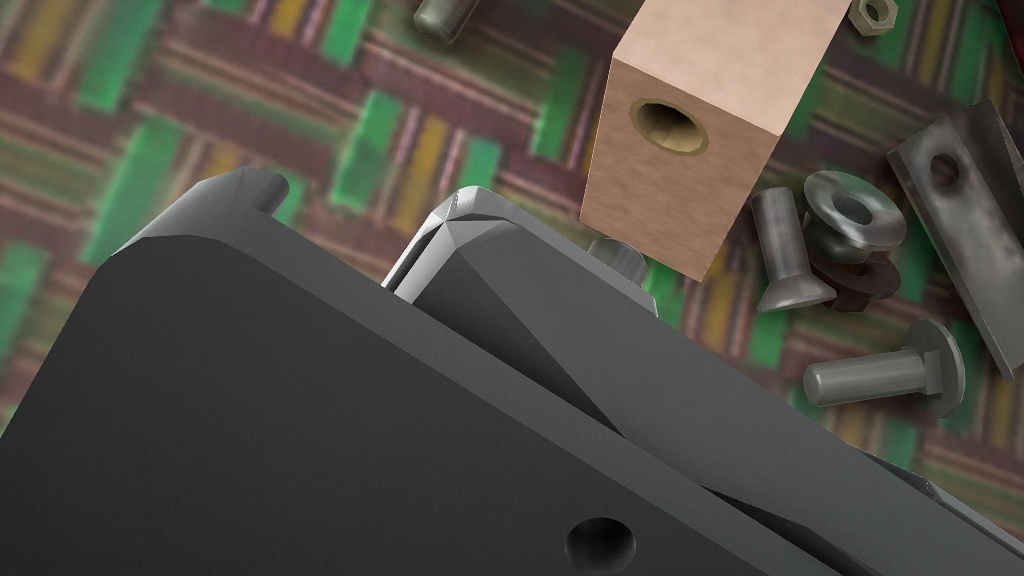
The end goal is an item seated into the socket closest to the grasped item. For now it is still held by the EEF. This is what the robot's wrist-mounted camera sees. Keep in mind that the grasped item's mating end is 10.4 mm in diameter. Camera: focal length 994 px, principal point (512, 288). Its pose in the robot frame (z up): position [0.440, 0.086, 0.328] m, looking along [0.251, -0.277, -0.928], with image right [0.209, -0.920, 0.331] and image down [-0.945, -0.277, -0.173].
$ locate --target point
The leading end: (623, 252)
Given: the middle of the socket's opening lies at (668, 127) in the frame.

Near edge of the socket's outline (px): (678, 110)
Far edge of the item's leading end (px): (616, 262)
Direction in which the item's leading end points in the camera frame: [0.49, -0.81, 0.32]
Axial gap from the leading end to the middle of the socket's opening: 29 mm
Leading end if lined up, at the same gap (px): (594, 256)
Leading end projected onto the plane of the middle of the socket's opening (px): (698, 118)
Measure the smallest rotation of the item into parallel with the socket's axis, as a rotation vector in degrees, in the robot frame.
[0, 0, 0]
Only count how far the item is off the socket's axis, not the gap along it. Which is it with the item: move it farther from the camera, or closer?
Move it farther from the camera, 7 mm.
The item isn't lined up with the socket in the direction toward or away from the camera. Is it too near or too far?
Too near
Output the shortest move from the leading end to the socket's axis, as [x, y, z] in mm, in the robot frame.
[0.5, 1.6, -8.1]
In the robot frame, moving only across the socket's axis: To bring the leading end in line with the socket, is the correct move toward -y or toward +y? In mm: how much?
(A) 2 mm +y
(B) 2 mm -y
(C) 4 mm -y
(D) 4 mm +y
A
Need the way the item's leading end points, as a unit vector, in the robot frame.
[0.95, -0.31, 0.01]
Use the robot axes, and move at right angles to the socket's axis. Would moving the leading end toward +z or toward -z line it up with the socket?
-z
